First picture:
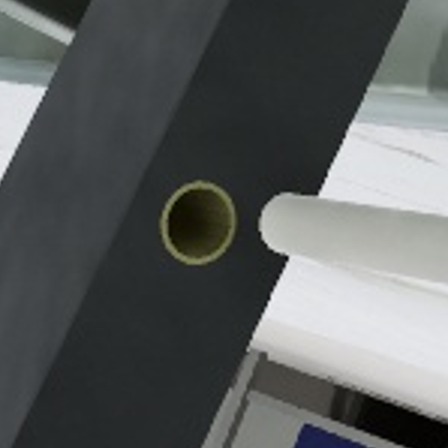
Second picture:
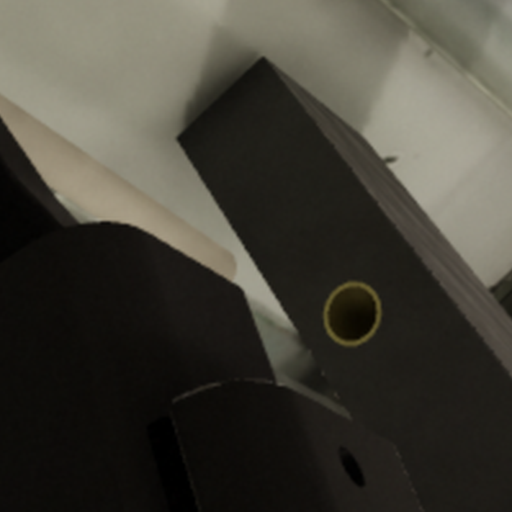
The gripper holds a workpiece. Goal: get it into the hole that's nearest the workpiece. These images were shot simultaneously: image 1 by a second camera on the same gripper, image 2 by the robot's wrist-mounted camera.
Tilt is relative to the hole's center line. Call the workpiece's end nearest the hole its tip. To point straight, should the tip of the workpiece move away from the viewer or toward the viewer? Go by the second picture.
away
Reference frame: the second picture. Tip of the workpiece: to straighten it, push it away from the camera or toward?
Away
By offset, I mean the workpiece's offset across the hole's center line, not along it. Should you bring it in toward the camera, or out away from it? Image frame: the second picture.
In toward the camera
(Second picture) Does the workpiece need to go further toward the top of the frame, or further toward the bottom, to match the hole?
Further toward the top
